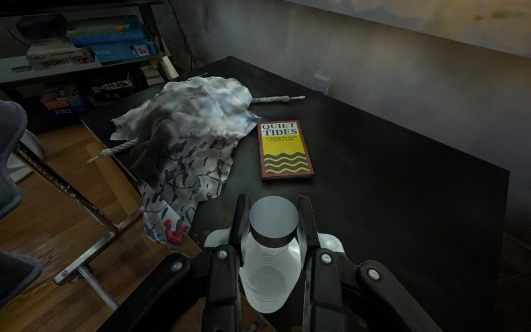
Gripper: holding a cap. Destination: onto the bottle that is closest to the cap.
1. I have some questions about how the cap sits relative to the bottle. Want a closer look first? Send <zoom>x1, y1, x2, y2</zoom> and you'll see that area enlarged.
<zoom>230, 190, 330, 290</zoom>
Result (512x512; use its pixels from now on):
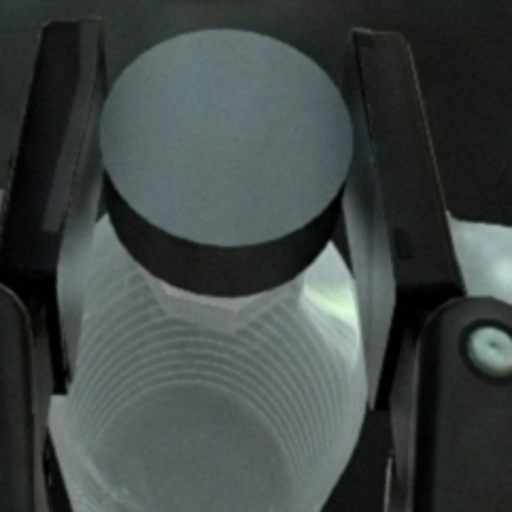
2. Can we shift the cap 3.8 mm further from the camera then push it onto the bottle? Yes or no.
No. Tilt the cap's tail end 6° nearer to the camera, pivoting on its lower end. Then make that move, and slide it straight on.
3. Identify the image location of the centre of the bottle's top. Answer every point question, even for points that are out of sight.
(219,222)
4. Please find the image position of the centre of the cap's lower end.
(222,183)
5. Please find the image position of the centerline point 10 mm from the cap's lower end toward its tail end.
(225,137)
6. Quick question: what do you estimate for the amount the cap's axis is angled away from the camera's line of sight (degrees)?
31
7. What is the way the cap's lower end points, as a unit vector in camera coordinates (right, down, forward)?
[0.00, 0.73, 0.68]
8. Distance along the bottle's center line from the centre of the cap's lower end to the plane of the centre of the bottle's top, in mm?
21.0 mm
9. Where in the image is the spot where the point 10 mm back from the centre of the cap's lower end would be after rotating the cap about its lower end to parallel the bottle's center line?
(226,146)
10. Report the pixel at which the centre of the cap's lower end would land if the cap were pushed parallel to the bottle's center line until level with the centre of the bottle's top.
(215,248)
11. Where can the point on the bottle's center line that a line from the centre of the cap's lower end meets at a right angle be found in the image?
(227,155)
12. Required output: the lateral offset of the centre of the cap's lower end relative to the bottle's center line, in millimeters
3.8
